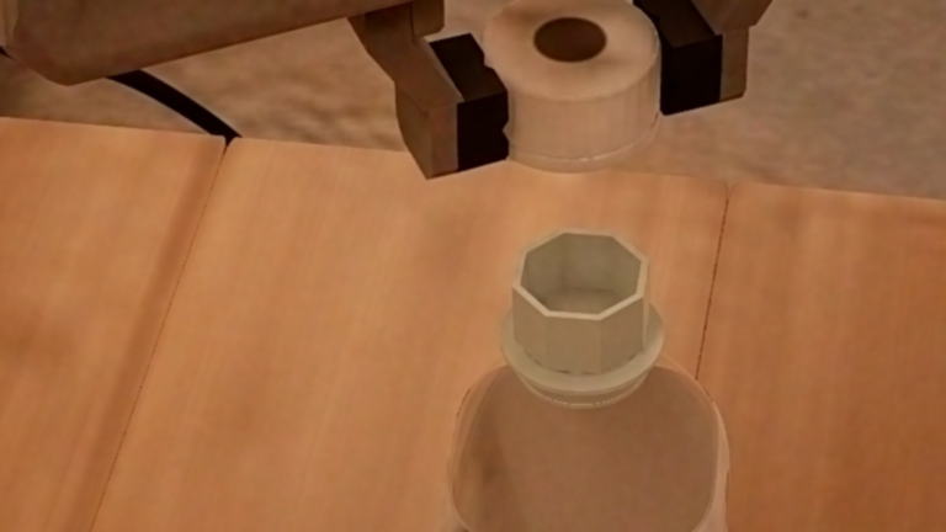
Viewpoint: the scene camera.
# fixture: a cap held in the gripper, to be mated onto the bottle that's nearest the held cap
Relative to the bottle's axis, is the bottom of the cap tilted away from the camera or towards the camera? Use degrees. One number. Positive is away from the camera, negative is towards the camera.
-0.7
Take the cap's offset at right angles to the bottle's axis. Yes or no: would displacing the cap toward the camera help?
No
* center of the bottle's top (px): (580, 272)
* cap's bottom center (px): (570, 117)
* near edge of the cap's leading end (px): (571, 175)
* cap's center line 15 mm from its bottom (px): (570, 50)
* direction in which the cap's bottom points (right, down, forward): [0.02, 0.74, 0.67]
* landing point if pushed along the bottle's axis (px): (573, 275)
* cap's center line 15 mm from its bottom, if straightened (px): (568, 51)
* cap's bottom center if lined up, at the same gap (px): (577, 114)
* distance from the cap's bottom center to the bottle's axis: 1.5 mm
